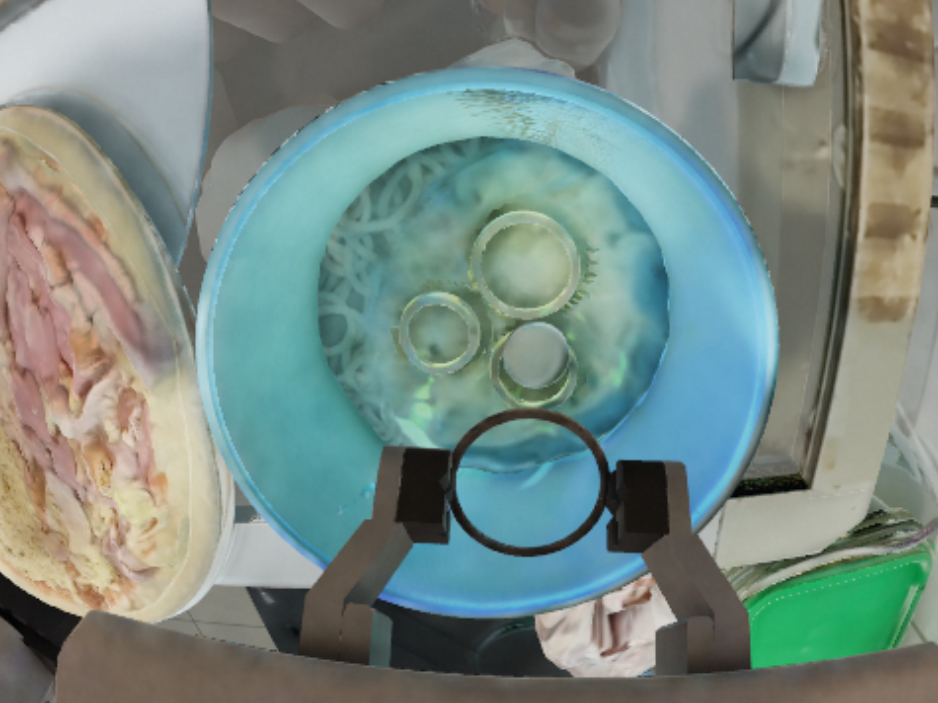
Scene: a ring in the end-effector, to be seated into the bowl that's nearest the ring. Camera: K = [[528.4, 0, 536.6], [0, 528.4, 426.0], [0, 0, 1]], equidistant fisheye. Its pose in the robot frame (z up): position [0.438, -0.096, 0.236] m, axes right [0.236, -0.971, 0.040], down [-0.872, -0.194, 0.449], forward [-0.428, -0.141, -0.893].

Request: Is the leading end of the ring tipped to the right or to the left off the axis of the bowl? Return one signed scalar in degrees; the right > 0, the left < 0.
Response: 0.2
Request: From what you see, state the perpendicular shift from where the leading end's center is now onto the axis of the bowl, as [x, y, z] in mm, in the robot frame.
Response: [9.9, 15.1, 0.0]
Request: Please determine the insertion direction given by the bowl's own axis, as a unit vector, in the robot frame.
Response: [0.00, 0.00, -1.00]
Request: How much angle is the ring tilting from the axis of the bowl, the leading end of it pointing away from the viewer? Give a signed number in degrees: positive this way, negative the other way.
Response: 6.8
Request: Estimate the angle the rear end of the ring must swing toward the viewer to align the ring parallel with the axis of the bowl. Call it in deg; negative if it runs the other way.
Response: -6.8
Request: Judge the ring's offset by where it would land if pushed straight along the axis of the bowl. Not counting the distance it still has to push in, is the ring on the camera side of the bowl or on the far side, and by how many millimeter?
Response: On the far side, 12 mm.
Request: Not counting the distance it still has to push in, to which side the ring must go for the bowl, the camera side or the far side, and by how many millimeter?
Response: To the camera side, 12 mm.
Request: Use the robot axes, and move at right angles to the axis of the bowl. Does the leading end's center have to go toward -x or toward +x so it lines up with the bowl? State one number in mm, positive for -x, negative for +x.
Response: -10
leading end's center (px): [528, 484]
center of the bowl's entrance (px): [478, 398]
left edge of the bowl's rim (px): [211, 389]
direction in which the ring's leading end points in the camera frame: [-0.04, -0.34, 0.94]
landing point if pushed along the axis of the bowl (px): [526, 441]
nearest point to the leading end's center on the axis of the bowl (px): [472, 436]
